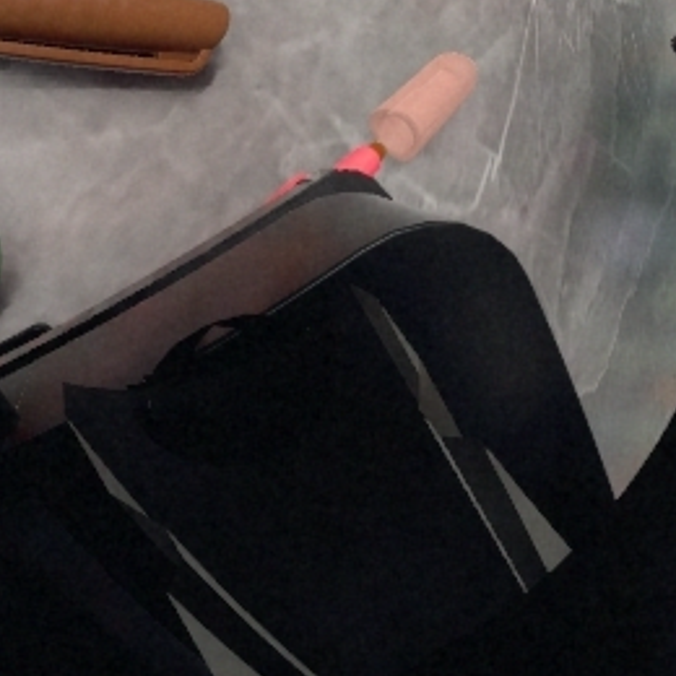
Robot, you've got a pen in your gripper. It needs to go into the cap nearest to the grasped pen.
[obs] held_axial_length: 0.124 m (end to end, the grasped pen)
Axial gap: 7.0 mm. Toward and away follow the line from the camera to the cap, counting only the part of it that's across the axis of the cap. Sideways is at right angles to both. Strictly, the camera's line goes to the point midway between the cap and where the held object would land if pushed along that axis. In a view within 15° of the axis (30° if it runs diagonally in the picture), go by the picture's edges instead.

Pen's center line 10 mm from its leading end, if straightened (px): (361, 167)
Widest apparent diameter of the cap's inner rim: 42 px
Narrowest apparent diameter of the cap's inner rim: 29 px

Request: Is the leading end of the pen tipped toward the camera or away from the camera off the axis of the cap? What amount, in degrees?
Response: Away, 4°
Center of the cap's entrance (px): (395, 134)

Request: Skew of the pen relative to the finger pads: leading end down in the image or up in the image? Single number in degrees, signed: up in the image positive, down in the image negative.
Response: 0
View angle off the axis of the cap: 46°
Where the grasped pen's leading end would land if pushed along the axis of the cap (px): (398, 131)
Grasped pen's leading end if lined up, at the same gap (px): (380, 148)
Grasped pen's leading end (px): (383, 145)

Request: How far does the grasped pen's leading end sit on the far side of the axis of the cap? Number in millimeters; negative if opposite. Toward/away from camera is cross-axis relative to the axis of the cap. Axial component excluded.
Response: -1.6

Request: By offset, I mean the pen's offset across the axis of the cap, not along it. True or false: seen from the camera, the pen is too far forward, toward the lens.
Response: True
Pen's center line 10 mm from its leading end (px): (362, 166)
